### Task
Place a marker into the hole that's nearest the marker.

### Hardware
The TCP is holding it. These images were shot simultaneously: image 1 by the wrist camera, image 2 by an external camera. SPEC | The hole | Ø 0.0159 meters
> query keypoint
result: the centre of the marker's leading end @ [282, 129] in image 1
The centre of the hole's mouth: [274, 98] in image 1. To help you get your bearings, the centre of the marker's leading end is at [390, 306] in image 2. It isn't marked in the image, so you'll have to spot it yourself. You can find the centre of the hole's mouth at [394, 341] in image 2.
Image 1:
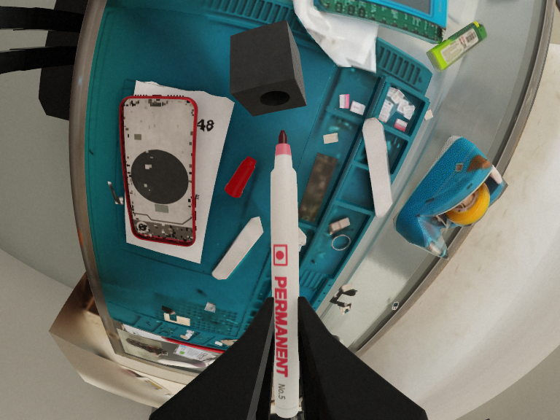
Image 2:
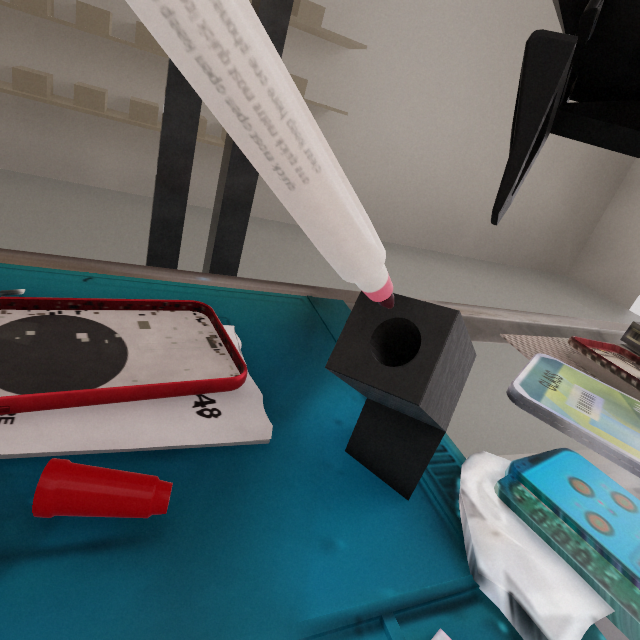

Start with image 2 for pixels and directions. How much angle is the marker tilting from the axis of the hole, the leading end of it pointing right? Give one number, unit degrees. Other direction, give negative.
1.2
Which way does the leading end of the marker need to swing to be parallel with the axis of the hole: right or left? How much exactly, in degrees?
Left, 1.2°
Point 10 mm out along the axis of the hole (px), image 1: [276, 115]
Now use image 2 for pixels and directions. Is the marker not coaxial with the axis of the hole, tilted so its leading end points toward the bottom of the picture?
Yes
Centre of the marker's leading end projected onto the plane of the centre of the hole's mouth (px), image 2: [410, 334]
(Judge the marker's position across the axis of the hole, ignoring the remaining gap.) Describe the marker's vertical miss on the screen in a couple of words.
Too far up
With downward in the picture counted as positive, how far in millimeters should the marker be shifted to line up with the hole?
+1.6 mm
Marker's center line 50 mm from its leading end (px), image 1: [284, 234]
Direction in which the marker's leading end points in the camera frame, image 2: [0.44, 0.44, 0.78]
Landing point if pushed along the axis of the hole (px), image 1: [279, 94]
